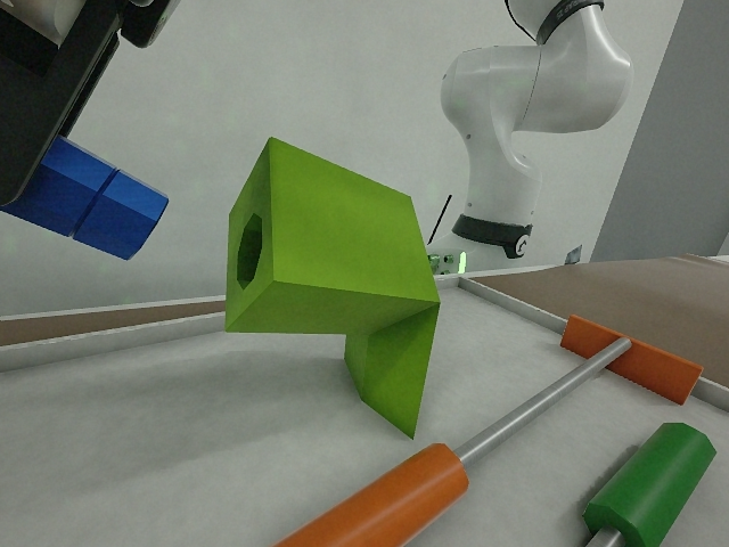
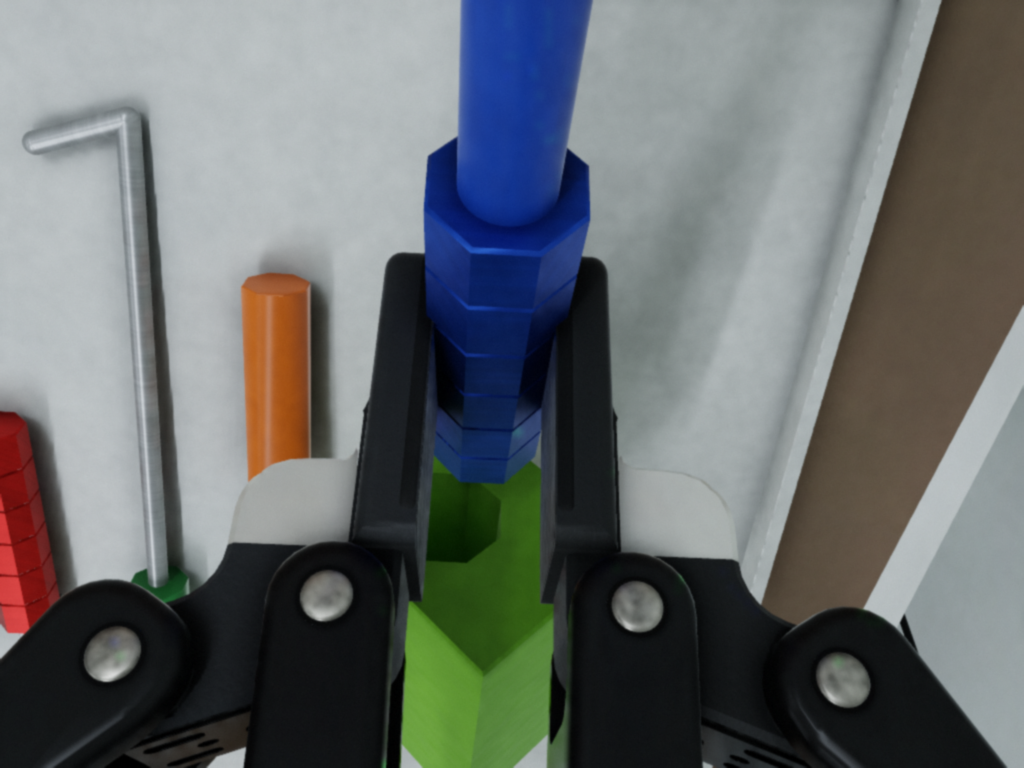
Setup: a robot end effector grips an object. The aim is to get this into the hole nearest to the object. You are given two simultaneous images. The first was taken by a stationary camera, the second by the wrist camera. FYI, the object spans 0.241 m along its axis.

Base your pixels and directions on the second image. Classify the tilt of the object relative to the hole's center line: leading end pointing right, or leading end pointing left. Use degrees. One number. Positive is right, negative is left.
1
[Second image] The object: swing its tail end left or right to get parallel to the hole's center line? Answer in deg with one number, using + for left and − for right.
-1
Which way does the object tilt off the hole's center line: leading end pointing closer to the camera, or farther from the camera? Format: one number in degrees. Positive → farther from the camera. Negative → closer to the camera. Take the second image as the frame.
19
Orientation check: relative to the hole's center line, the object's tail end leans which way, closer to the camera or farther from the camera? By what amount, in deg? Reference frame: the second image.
closer, 19°
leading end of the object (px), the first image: [149, 227]
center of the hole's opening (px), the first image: [248, 251]
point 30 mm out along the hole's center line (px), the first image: [90, 222]
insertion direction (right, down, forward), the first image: [0.78, 0.14, 0.61]
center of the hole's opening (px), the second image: [445, 515]
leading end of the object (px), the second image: [483, 435]
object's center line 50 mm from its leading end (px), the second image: [502, 245]
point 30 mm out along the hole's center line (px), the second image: [453, 390]
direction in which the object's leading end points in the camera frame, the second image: [-0.07, 0.46, 0.89]
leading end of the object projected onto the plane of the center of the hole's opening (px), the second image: [475, 517]
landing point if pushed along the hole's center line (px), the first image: [244, 245]
